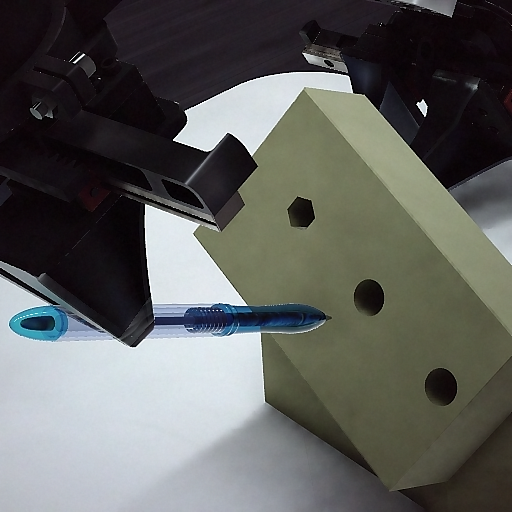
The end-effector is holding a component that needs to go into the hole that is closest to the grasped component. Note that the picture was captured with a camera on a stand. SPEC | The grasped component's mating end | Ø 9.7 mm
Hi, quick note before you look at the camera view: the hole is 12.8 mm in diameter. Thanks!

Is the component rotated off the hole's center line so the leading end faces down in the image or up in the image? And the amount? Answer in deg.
Down, 1 degree
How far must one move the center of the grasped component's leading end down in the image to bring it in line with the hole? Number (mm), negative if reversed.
-6
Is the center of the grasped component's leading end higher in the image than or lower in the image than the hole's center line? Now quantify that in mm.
Lower, 6 mm
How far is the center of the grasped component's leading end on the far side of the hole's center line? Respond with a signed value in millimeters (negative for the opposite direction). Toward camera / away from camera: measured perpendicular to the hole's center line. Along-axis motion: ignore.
2
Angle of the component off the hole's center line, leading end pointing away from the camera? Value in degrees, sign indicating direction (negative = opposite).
-3
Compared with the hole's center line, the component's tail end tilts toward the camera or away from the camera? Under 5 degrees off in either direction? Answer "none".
none
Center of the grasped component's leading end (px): [331, 317]
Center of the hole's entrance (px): [368, 297]
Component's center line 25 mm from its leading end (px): [283, 318]
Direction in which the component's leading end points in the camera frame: [0.66, 0.01, 0.75]
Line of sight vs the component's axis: 39 degrees
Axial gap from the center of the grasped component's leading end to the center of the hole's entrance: 19 mm
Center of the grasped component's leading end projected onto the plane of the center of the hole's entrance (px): [363, 316]
